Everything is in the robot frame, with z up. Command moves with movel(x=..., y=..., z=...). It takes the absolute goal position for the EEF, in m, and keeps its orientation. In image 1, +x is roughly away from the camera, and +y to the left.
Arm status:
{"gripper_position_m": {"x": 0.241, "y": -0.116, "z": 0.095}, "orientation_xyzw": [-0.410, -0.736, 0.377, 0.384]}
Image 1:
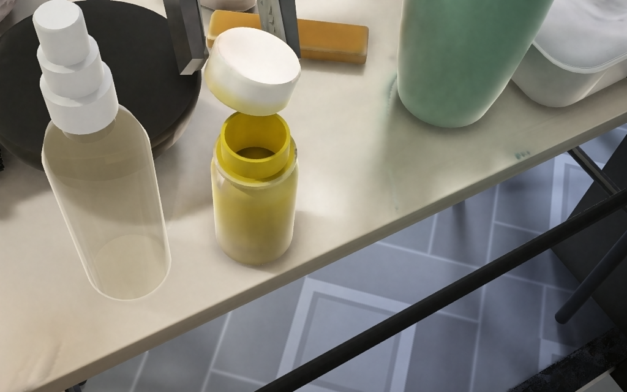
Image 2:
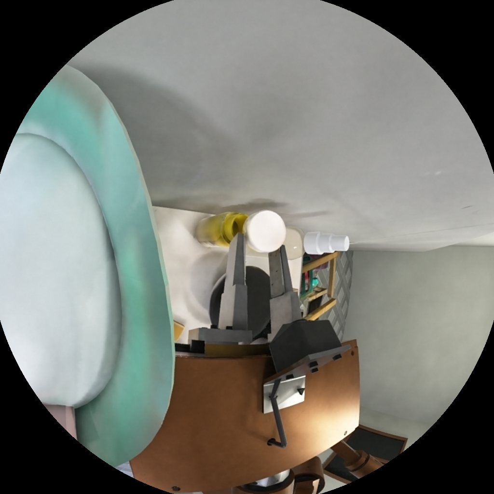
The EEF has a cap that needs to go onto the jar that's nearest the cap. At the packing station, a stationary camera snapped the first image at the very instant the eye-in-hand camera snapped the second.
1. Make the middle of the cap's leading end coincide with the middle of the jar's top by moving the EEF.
movel(x=0.237, y=-0.119, z=0.073)
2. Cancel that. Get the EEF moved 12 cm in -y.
movel(x=0.241, y=-0.236, z=0.095)
